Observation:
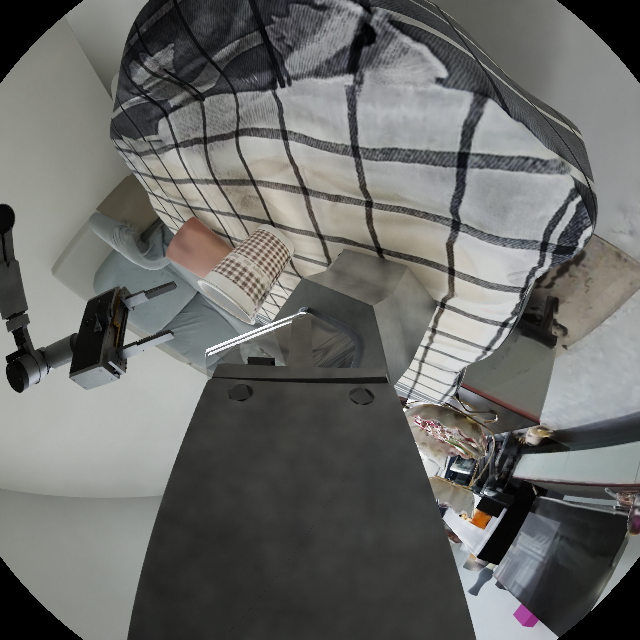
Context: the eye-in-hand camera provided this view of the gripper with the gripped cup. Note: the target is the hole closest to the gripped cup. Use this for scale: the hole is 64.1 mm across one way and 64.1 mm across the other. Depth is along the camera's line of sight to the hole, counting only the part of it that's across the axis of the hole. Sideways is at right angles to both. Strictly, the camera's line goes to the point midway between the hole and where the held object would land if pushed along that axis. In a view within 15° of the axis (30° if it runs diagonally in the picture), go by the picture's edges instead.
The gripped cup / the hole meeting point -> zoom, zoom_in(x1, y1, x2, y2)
zoom_in(230, 260, 390, 420)
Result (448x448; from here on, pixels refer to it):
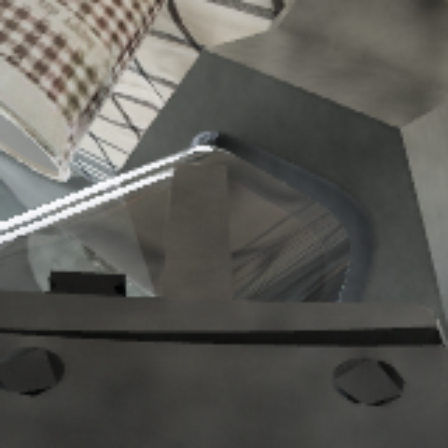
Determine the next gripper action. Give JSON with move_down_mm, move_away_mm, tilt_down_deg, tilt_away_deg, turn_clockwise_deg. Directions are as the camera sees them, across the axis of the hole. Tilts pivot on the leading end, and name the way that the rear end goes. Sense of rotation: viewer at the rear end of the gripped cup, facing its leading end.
{"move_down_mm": 0.7, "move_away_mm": -0.3, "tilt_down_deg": 0, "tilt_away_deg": -1, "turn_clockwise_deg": -3}
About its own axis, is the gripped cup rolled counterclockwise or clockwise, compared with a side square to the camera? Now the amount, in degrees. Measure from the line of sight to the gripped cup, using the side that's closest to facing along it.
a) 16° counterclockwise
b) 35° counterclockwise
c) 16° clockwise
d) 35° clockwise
b
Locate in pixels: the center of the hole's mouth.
[263, 258]
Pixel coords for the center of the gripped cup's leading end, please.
[257, 259]
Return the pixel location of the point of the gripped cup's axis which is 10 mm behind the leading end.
[234, 273]
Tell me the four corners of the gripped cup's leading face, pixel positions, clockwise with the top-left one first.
[196, 129], [365, 225], [315, 382], [173, 285]
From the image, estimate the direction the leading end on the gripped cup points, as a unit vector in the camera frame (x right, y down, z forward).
[0.62, -0.31, 0.72]
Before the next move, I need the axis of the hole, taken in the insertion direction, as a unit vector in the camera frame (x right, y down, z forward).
[0.61, -0.30, 0.74]
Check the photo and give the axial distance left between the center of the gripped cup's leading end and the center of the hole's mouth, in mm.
2.3
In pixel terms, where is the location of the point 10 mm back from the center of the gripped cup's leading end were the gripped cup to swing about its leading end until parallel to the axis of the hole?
[234, 273]
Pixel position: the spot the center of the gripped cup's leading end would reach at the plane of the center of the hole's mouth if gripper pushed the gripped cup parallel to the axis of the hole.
[262, 256]
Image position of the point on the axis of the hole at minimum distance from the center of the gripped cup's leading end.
[259, 261]
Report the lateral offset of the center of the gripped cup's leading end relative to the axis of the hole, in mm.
0.8
